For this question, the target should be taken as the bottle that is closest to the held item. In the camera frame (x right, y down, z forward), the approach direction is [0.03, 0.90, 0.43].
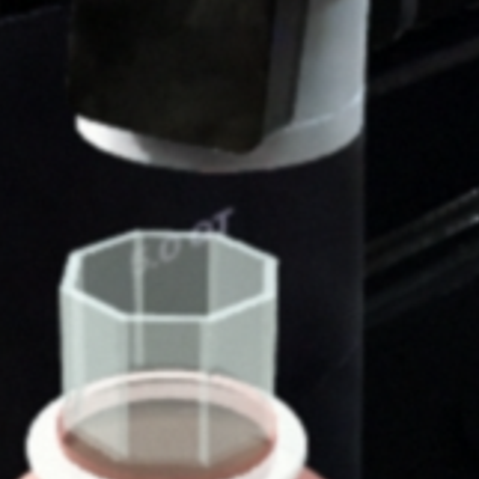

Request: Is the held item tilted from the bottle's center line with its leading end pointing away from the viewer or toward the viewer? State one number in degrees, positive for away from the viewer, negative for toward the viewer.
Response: 0
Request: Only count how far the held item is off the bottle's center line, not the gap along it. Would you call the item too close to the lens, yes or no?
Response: No
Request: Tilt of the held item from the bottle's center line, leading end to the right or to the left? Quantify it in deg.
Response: 1 deg left
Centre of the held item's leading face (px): (218, 120)
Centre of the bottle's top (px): (171, 273)
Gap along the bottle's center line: 17.3 mm
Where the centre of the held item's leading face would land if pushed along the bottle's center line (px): (215, 266)
